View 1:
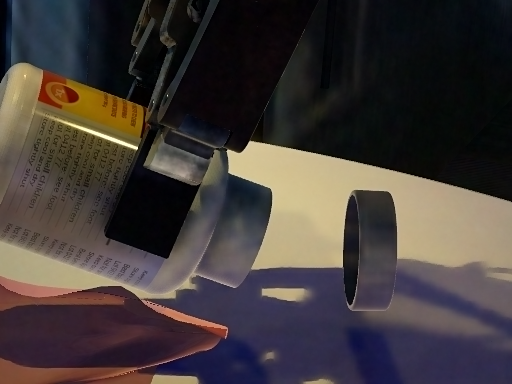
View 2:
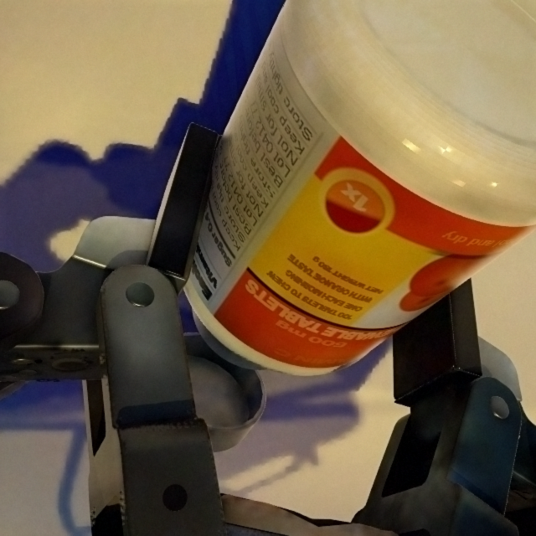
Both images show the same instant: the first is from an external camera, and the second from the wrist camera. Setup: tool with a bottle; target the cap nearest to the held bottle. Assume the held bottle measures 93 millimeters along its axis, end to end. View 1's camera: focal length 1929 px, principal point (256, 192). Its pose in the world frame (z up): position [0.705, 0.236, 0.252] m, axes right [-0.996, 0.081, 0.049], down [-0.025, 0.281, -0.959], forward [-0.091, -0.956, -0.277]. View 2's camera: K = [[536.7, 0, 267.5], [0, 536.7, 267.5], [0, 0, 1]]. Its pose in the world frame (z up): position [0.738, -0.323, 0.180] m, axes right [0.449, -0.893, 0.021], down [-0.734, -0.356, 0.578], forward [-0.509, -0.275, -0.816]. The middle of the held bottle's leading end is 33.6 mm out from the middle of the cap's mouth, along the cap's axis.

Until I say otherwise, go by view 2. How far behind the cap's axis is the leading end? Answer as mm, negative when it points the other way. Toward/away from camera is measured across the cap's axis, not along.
-4.5
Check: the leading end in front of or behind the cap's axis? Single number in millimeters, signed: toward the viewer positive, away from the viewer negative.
4.5
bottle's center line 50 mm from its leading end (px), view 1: (108, 186)
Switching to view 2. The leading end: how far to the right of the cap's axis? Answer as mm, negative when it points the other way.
-0.5
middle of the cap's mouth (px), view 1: (351, 250)
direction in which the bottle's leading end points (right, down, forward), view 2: [-0.39, 0.51, 0.76]
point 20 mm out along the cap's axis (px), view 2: (237, 336)
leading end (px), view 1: (251, 237)
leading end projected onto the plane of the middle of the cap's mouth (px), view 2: (204, 385)
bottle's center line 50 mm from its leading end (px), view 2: (337, 206)
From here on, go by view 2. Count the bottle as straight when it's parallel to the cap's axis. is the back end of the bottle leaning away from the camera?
no
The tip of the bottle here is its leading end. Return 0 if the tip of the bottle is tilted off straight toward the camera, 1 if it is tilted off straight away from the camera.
1
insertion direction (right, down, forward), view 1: [1.00, 0.03, 0.09]
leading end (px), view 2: (251, 312)
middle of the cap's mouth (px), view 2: (211, 377)
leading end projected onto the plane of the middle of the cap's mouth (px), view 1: (352, 240)
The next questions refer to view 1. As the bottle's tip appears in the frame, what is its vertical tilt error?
Tip tilted down
